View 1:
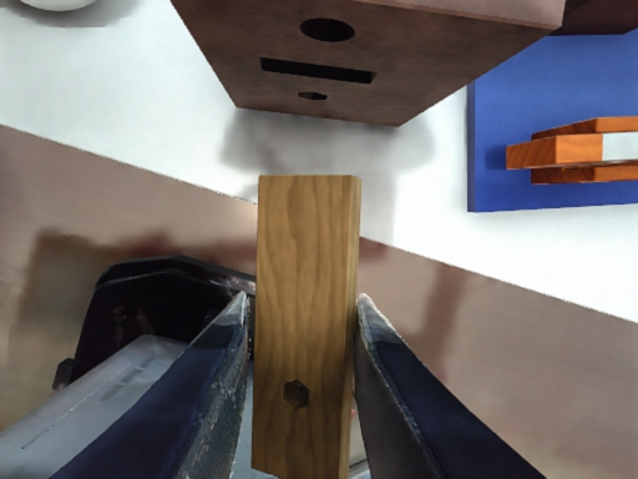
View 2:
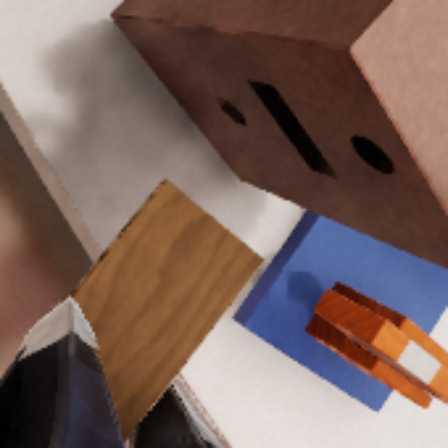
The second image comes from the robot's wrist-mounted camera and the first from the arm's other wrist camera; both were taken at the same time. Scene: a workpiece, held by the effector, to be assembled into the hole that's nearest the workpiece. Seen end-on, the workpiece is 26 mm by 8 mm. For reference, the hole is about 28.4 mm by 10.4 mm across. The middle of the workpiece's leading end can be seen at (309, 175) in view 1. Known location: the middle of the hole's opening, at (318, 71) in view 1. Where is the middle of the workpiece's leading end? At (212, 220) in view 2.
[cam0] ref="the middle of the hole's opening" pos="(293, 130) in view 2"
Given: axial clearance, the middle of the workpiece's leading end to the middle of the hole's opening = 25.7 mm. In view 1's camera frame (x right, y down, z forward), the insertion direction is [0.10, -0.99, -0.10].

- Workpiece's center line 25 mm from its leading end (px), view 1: (305, 272)
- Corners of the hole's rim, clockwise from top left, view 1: (259, 56), (378, 72), (369, 84), (262, 70)
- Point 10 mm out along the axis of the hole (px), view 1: (313, 112)
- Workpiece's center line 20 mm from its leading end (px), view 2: (151, 297)
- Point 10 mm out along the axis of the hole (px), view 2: (262, 164)
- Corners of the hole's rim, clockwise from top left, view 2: (245, 78), (273, 85), (339, 180), (310, 169)
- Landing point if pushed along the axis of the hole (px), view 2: (293, 131)
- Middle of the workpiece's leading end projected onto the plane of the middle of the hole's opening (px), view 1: (319, 72)
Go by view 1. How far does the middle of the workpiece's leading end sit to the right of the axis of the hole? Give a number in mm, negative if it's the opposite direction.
0.4
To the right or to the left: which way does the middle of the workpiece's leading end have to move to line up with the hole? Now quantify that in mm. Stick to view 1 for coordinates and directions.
Left, 0.4 mm
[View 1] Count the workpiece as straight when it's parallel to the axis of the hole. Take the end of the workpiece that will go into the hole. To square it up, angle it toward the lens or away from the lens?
Toward the lens
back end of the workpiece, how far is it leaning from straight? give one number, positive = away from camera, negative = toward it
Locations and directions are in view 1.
-2°
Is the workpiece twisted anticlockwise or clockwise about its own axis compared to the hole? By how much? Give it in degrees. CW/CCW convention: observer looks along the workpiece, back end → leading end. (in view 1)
Anticlockwise, 27°
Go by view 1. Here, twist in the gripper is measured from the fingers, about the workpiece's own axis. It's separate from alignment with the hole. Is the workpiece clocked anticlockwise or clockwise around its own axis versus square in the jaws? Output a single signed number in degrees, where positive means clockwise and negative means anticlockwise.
-27
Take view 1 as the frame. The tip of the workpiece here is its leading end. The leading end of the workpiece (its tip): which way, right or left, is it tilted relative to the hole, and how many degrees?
Left, 4°
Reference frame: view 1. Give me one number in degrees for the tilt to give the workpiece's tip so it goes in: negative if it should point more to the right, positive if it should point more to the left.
-4°
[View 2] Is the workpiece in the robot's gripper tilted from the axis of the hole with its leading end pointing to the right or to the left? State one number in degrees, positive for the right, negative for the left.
-4
